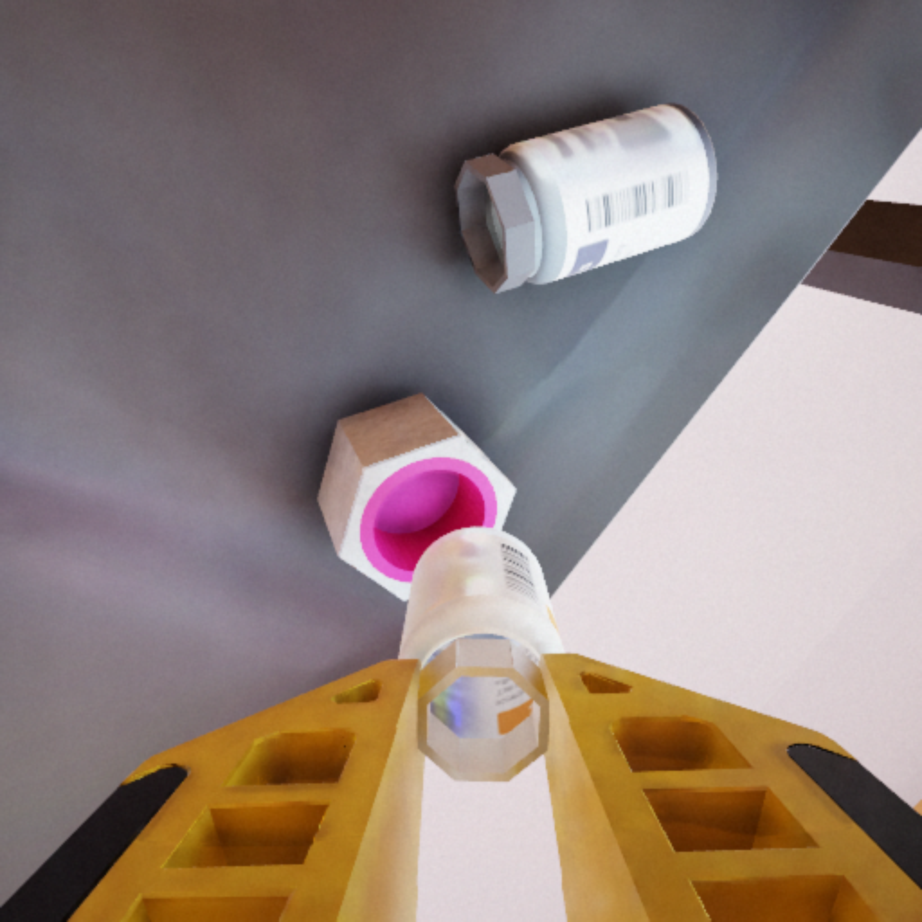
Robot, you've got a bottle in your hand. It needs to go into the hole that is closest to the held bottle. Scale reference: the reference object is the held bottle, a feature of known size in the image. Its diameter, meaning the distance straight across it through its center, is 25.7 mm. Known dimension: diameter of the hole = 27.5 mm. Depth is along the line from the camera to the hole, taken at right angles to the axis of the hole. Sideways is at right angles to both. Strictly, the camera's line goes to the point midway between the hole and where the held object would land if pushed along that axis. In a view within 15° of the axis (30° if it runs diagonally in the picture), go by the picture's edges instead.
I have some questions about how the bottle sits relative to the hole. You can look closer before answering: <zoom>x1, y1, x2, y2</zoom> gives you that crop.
<zoom>280, 310, 770, 800</zoom>
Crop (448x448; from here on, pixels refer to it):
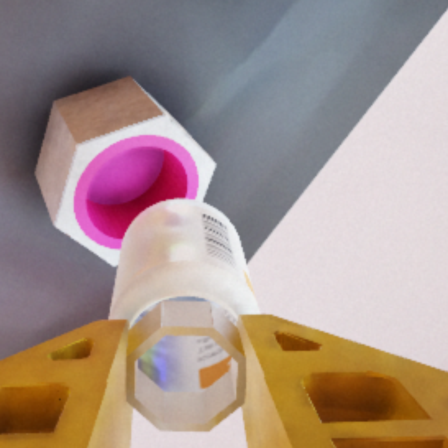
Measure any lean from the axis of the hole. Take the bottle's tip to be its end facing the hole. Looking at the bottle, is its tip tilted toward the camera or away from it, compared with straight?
away
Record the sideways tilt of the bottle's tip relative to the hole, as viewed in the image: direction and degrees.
Right, 13°
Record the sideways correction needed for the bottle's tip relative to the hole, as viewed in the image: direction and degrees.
Left, 13°
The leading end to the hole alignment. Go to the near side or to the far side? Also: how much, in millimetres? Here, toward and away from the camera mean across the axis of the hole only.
far side, 2.4 mm
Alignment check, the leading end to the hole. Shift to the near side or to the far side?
far side
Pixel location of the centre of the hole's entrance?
[138, 194]
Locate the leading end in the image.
[180, 253]
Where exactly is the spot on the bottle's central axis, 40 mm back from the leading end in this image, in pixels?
[186, 372]
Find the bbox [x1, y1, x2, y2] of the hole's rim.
[86, 146, 187, 239]
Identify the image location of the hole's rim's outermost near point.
[113, 156]
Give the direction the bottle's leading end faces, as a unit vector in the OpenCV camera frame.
[0.00, -0.25, 0.97]
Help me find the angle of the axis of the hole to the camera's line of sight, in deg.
36°
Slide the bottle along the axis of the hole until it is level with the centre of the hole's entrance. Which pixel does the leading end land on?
[137, 186]
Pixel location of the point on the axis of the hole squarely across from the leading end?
[181, 262]
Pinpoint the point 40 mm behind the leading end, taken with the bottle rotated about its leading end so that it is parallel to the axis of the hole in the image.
[276, 401]
